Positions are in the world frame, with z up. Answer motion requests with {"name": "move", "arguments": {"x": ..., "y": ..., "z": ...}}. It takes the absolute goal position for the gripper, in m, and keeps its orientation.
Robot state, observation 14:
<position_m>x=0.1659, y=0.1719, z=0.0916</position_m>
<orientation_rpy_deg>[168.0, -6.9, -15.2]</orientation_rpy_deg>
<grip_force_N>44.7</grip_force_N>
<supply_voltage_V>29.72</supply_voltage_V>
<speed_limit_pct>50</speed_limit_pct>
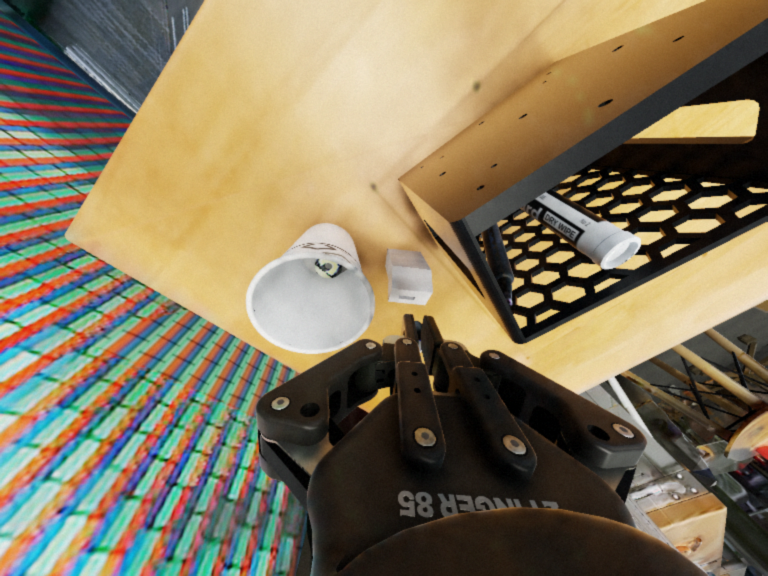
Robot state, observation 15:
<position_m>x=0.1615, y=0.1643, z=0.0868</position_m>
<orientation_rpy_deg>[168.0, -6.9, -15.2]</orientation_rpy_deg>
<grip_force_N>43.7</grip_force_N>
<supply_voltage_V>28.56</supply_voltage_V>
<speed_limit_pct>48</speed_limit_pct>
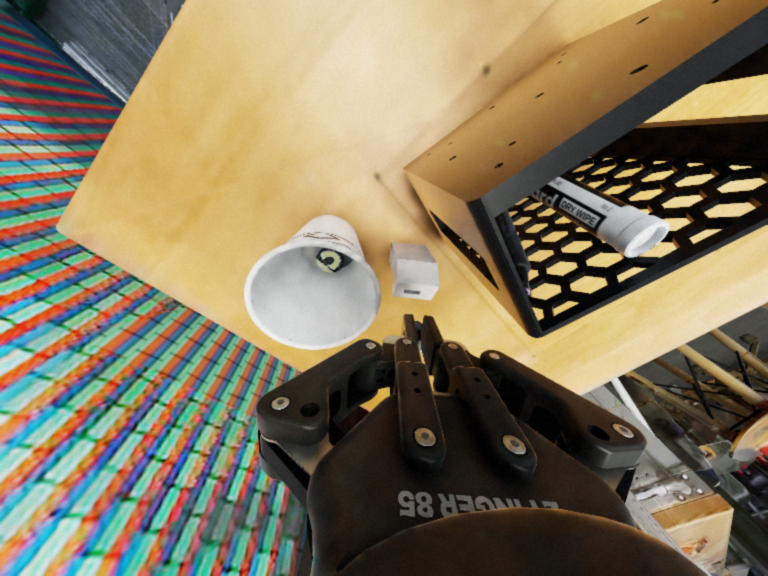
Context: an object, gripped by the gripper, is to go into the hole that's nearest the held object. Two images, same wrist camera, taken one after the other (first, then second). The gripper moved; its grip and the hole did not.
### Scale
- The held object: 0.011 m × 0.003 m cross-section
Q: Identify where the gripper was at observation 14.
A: x=0.1659, y=0.1719, z=0.0916
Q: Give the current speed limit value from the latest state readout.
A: 48%
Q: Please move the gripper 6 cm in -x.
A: {"name": "move", "arguments": {"x": 0.1015, "y": 0.1643, "z": 0.0868}}
